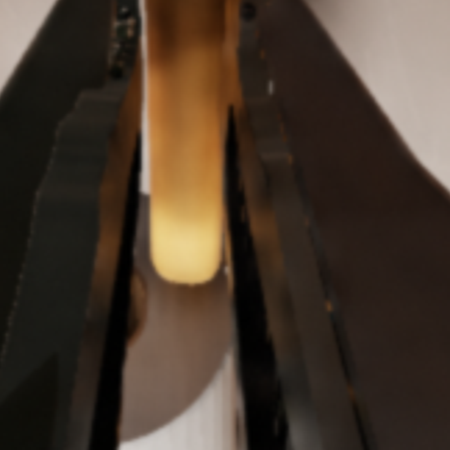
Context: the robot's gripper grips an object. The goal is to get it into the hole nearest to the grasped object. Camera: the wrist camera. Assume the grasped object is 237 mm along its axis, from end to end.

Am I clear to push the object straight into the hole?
No. Shift the object 0.0094 m left and 0.0044 m to the near side. Then push it straight in.
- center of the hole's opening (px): (95, 303)

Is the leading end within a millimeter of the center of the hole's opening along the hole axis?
yes
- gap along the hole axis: 0.0001 m
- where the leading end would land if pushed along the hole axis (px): (186, 257)
